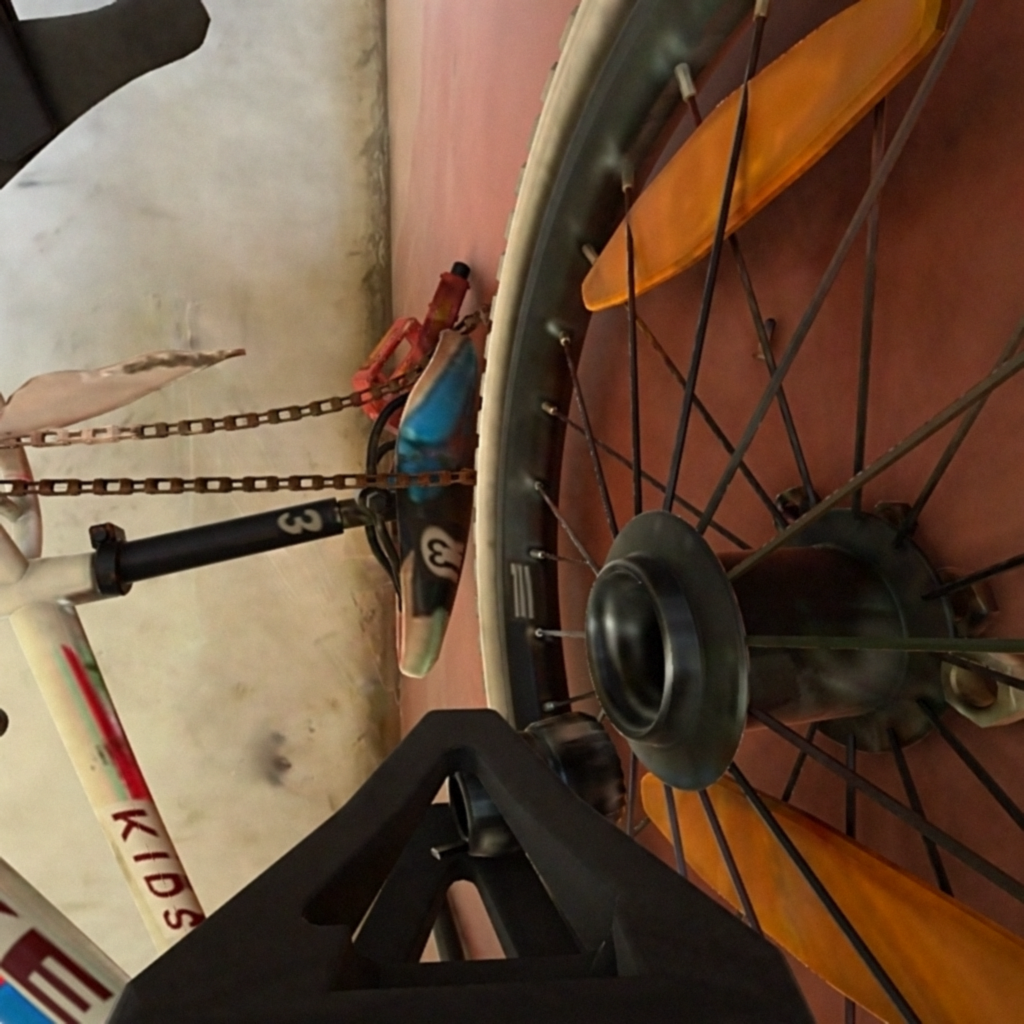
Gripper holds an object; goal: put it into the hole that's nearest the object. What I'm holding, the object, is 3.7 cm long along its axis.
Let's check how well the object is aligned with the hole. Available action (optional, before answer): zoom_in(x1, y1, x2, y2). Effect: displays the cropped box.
zoom_in(290, 434, 880, 1024)
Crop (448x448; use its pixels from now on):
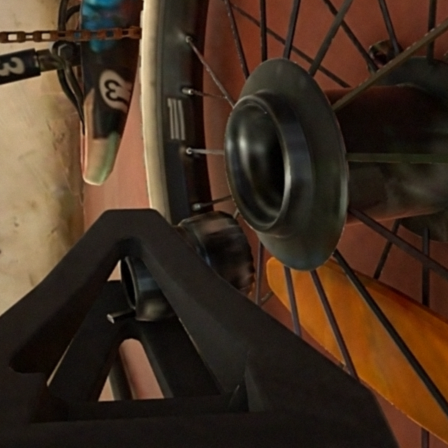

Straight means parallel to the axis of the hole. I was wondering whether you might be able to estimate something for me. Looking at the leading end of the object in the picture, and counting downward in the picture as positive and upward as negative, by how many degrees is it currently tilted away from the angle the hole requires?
-5.8°

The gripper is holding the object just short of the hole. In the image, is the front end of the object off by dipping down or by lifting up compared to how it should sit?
up

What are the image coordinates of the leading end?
(235, 252)

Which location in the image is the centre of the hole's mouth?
(251, 163)

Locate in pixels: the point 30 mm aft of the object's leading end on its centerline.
(131, 282)

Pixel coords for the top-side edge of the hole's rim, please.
(241, 104)

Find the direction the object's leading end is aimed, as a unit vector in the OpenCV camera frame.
[0.93, -0.12, 0.36]

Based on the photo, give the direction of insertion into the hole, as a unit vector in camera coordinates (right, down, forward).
[0.95, -0.03, 0.31]

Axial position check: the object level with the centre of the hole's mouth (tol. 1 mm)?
no

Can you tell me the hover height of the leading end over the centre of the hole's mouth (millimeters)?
6.5 mm

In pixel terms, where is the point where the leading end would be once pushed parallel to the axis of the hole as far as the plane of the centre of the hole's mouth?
(257, 249)

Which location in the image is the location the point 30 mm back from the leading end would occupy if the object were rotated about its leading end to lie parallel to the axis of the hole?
(129, 269)
